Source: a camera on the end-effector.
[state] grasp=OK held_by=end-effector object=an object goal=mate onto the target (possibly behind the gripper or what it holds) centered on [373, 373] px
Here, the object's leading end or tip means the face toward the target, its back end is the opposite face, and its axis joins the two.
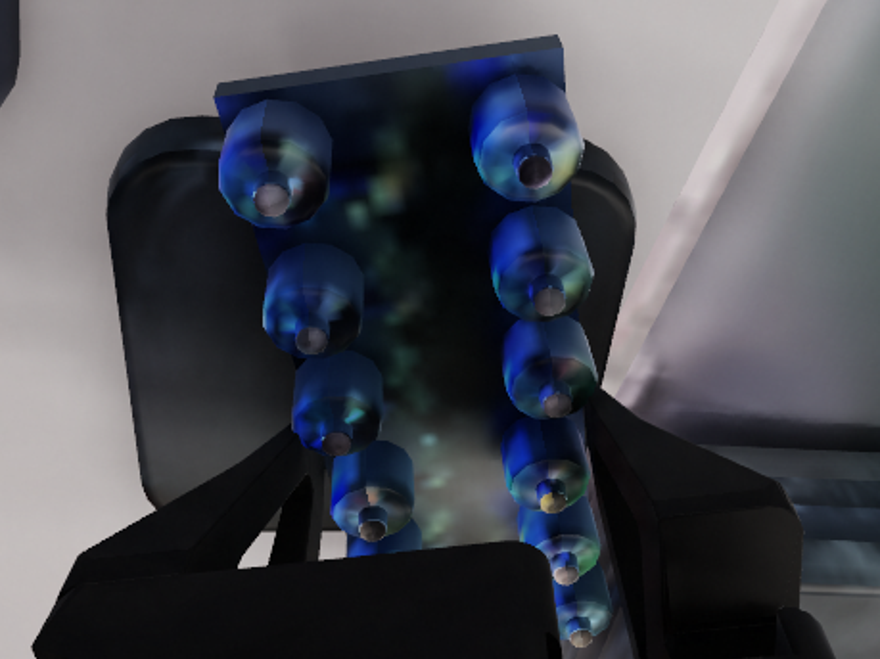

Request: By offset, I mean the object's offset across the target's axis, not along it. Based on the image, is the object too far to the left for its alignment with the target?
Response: No
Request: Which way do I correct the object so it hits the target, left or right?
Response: left
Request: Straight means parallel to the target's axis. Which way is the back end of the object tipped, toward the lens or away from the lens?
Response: Away from the lens
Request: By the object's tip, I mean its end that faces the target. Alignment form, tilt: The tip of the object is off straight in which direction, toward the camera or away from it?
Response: The tip is off straight by 2.2° toward the camera.
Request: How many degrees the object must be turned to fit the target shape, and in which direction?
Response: 12.3° clockwise
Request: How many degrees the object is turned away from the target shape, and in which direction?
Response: 12.3° counterclockwise
